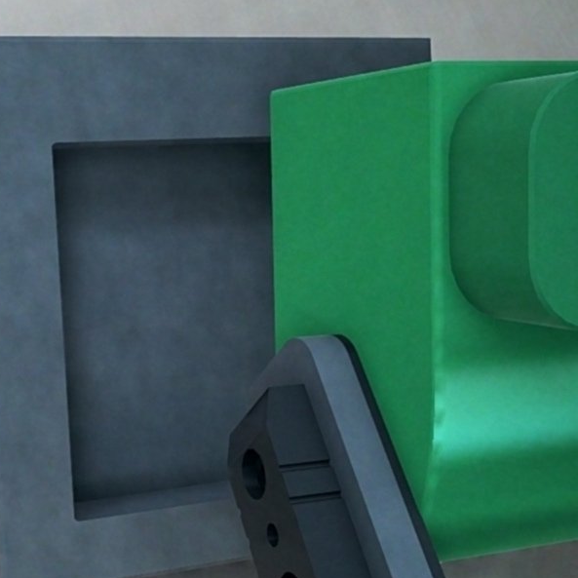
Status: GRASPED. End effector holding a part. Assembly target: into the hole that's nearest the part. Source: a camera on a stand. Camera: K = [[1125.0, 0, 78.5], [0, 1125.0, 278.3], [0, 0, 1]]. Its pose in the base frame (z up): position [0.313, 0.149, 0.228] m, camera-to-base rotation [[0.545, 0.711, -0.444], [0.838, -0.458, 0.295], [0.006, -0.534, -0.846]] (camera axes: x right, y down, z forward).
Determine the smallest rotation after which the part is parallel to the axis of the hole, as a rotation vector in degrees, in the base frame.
[-2, -2, 2]

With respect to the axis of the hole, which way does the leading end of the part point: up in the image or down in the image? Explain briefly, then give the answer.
Leading end at [454, 295]
20 mm back along its center line: [548, 307]
If it were straight, that would be at [551, 299]
The difference has a component of 8.4 px down in the image
At about 7.36 px/mm, that's 8.4 / 7.36 = 1.1 mm
Its back end leans asin(1.1 / 20) = 3° that way, so its leading end points up in the image
Answer: Up

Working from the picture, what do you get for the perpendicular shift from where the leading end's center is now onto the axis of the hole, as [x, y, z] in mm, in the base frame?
[-3.4, -19.2, 2.6]

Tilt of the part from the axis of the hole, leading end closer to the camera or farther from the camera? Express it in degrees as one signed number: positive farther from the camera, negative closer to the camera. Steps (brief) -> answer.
Leading end at [454, 295]
20 mm back along its center line: [548, 307]
If it were straight, that would be at [551, 299]
The difference has a component of 2.3 px closer to the camera
At about 5.88 px/mm, that's 2.3 / 5.88 = 0.4 mm
Its back end leans asin(0.4 / 20) = 1° that way, so its leading end points farther from the camera
Answer: +1

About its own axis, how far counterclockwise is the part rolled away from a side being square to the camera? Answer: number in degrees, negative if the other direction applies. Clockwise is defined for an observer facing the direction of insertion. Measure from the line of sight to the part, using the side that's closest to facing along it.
+10

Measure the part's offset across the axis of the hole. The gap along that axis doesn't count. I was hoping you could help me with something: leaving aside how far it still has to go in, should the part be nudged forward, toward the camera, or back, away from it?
forward

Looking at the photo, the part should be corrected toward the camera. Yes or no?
Yes
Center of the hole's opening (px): [232, 318]
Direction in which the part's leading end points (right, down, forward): [-0.32, -0.07, 0.95]
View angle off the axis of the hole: 28°
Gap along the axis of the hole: 36.1 mm
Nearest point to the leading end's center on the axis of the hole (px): [347, 330]
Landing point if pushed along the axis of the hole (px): [325, 289]
